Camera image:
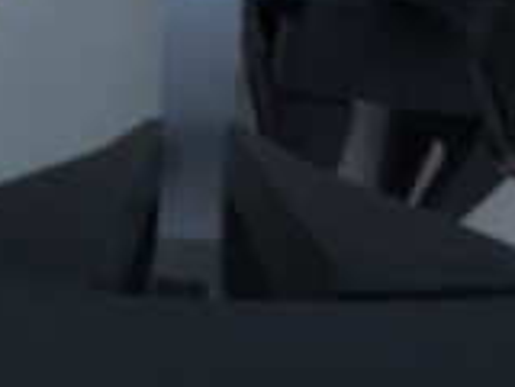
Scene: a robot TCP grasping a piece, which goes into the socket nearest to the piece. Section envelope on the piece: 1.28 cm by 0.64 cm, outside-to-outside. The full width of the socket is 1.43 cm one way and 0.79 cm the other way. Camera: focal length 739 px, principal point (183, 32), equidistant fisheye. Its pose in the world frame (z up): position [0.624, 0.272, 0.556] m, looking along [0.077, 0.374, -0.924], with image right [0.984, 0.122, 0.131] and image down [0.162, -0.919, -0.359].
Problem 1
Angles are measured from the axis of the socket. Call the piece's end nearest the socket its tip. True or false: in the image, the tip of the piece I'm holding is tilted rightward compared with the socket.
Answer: True
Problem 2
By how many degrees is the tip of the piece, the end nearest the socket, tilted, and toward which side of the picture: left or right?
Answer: 6° to the right
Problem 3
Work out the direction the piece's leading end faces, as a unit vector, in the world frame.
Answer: [0.13, -0.71, -0.69]
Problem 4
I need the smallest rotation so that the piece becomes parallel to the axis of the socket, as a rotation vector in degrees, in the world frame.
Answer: [-11, 4, -6]
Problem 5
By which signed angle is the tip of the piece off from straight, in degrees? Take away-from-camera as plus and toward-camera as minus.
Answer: +12°
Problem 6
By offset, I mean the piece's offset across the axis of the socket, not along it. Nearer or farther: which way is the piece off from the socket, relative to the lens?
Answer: Nearer
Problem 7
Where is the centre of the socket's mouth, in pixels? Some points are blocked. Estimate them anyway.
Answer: (171, 288)
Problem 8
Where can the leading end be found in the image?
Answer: (187, 228)
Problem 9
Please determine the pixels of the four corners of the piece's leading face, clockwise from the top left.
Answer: (156, 216), (219, 220), (220, 239), (154, 236)
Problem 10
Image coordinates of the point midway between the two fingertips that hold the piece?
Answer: (192, 153)
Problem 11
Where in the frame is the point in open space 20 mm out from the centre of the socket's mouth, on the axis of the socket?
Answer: (188, 203)
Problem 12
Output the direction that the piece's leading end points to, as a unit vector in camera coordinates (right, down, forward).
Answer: [-0.05, 0.92, 0.38]
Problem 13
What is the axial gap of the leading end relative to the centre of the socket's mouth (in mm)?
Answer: 17
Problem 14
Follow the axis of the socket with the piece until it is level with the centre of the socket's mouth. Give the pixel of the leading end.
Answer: (173, 298)
